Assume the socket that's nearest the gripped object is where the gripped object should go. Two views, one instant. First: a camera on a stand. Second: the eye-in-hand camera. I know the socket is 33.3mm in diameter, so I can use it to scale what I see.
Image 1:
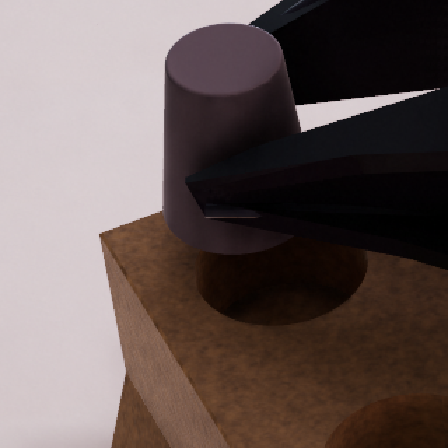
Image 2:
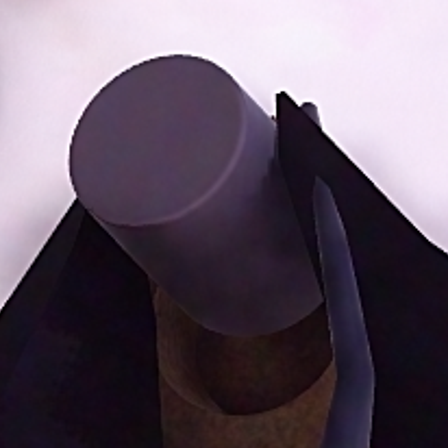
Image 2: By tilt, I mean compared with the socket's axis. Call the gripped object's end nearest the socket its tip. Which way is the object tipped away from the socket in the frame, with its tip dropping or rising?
rising

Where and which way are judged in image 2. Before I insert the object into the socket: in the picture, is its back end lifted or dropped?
Dropped

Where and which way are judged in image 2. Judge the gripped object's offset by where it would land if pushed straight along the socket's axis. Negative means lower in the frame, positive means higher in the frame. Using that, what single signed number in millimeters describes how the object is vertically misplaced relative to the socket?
+7.8 mm

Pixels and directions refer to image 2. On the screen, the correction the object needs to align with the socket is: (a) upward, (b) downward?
(b) downward

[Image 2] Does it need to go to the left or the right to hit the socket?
left
